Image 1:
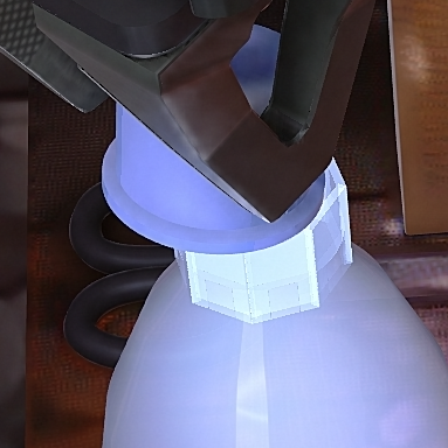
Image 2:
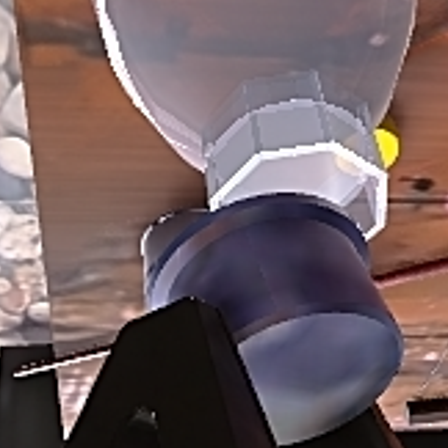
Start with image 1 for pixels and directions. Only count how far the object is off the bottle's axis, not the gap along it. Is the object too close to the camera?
Yes.
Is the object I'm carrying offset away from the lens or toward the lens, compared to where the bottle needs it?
It's offset toward the lens.
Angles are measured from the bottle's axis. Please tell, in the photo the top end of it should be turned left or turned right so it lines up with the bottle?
left
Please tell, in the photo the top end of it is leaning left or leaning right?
right
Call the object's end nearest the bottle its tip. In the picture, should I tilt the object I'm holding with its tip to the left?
No
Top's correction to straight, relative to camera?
3.9° toward the camera.
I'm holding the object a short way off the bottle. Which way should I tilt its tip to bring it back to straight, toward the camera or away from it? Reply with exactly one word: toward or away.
away
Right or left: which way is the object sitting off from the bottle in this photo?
left
